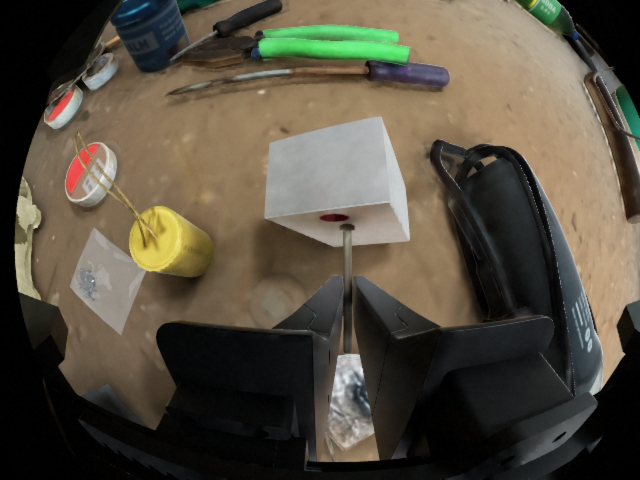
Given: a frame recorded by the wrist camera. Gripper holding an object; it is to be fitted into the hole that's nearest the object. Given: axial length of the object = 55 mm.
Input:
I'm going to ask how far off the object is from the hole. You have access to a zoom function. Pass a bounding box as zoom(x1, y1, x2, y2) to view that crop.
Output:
zoom(290, 200, 390, 300)
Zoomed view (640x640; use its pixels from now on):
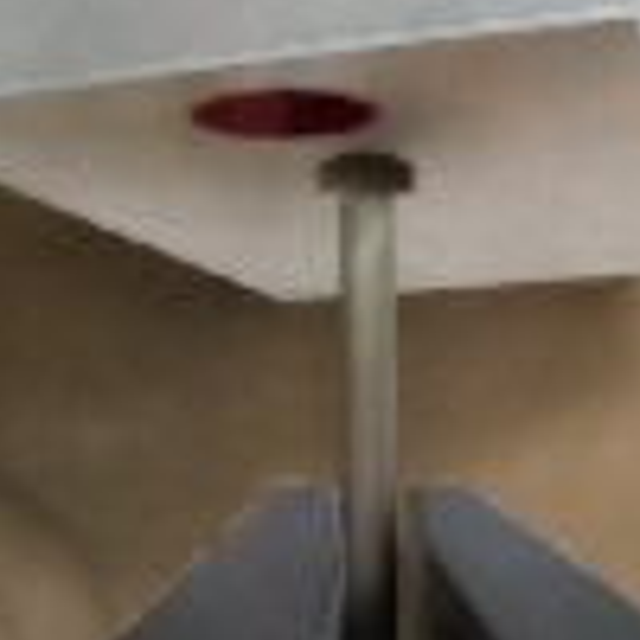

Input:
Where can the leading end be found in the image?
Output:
(365, 157)

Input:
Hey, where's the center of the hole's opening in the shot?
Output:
(285, 114)

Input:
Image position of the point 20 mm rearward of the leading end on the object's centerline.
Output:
(369, 452)

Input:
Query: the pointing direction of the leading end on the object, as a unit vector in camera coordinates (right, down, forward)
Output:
[0.00, -0.98, 0.18]

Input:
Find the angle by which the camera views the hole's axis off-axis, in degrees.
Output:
74

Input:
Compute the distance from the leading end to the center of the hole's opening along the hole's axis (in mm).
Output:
1.8

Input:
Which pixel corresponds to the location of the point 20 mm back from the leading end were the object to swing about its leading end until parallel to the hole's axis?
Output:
(370, 452)

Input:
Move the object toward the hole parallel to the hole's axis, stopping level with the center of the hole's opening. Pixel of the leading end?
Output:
(364, 131)

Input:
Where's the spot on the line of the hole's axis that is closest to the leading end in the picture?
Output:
(286, 142)

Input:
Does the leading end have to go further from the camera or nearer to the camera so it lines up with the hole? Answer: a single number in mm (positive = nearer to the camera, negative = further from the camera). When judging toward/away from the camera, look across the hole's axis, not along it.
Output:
4.5

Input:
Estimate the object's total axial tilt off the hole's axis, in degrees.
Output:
0
